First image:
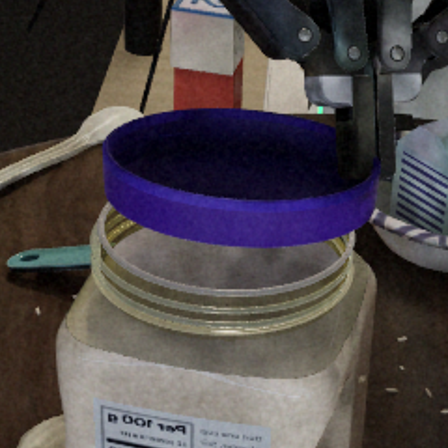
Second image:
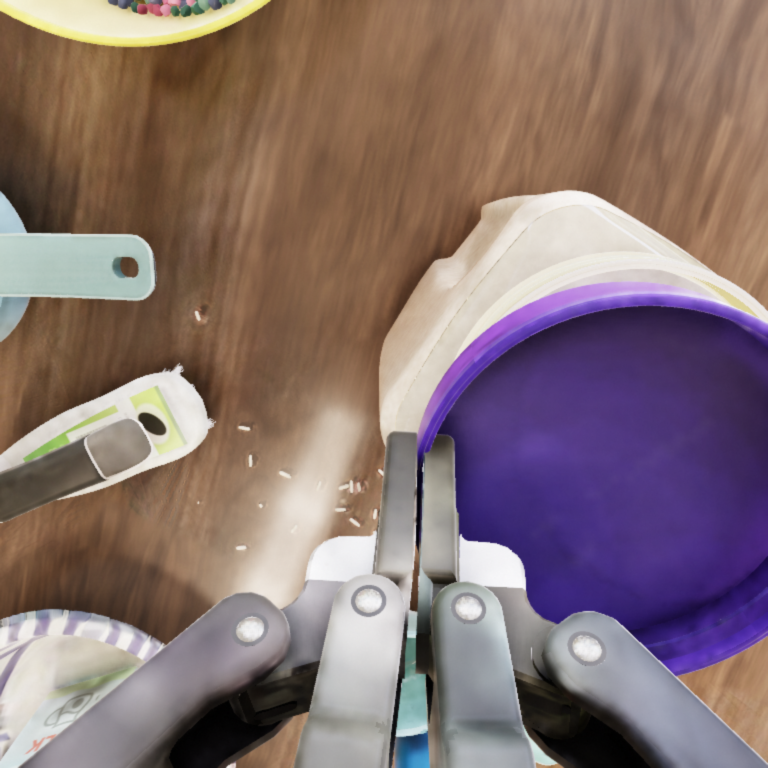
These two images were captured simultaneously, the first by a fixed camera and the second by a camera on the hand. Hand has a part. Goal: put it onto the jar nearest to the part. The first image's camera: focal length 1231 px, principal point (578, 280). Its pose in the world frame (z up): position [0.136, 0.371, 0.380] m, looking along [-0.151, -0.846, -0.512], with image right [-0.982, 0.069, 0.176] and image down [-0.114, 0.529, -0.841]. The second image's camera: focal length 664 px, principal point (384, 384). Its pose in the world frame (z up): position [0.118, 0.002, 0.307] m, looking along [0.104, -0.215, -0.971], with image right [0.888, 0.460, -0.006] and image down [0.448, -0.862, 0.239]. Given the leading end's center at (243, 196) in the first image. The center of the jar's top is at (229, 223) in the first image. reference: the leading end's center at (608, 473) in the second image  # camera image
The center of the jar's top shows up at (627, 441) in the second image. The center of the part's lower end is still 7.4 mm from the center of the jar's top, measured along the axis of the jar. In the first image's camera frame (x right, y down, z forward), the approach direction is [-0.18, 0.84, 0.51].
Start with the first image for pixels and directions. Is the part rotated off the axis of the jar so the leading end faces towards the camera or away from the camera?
towards

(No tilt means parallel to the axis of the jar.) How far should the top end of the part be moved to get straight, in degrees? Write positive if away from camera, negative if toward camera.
-7°

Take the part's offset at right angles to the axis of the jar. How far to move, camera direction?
7.4 mm toward the camera.

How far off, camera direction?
7.4 mm too far from the camera.

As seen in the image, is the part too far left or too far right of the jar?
Too far right

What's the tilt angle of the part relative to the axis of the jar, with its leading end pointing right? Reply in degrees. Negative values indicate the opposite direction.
0
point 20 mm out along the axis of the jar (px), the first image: (231, 173)
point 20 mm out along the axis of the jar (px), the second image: (660, 471)
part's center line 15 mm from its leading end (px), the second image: (627, 506)
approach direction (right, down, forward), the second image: [0.01, -0.24, 0.97]
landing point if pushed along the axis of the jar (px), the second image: (598, 462)
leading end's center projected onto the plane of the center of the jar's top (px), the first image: (243, 214)

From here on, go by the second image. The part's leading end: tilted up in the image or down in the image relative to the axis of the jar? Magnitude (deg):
up, 6°

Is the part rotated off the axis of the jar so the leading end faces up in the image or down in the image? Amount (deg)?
up, 6°
